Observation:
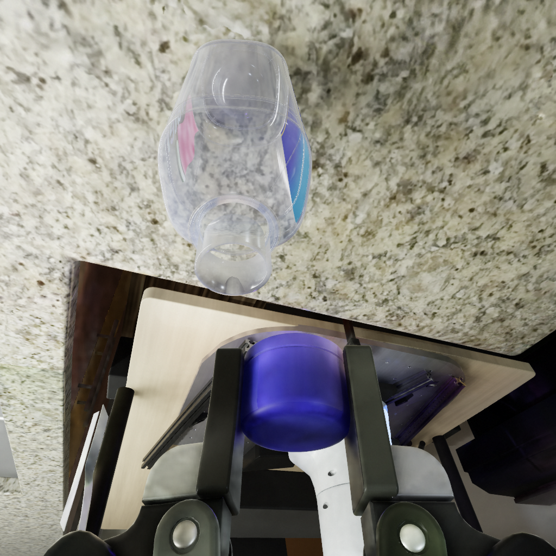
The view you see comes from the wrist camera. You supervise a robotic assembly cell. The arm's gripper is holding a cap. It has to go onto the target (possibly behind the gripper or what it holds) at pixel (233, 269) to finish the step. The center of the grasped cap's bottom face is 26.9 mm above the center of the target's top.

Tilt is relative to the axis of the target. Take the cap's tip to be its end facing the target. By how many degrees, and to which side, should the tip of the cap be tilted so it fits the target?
3.4° to the left
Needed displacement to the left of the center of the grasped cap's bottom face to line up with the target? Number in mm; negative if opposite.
18
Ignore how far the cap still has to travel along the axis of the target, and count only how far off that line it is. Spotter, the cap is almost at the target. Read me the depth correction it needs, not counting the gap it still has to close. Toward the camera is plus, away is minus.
+14 mm
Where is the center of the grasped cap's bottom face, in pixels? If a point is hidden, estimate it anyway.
[294, 363]
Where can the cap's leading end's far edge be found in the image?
[292, 388]
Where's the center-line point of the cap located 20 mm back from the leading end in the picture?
[296, 428]
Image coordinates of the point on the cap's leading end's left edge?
[243, 362]
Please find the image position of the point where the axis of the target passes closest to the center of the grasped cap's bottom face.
[230, 337]
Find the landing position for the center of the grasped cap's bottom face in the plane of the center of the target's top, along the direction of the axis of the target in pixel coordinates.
[287, 297]
